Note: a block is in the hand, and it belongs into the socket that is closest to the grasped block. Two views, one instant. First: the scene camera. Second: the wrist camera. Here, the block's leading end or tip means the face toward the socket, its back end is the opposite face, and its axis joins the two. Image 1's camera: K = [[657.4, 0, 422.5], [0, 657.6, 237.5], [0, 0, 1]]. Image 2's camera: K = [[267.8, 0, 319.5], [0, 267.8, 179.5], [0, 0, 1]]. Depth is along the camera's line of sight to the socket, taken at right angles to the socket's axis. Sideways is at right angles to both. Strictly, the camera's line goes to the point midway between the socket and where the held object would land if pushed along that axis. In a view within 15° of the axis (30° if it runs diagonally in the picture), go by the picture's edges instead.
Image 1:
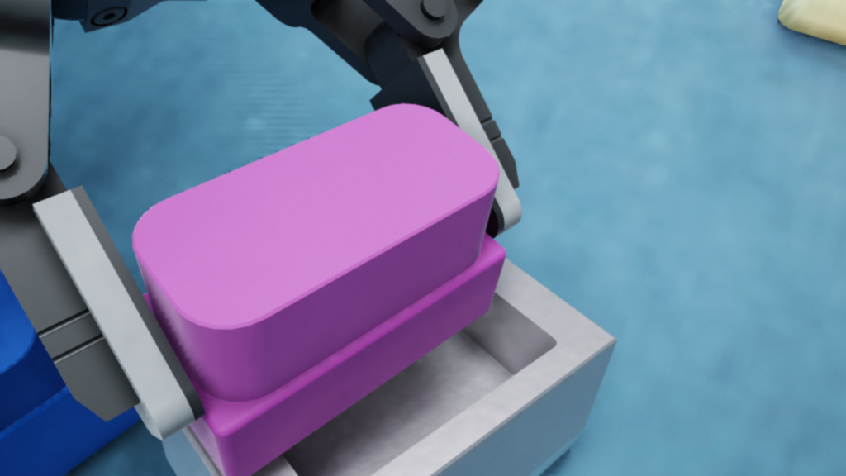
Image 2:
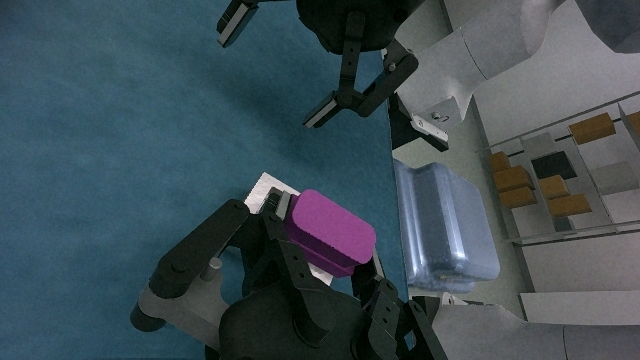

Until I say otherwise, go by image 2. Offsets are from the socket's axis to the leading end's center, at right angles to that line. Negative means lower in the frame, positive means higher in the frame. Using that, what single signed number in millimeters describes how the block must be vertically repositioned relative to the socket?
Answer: +16 mm

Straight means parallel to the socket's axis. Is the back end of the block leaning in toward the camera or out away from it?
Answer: away

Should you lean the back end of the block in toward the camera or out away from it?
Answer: toward
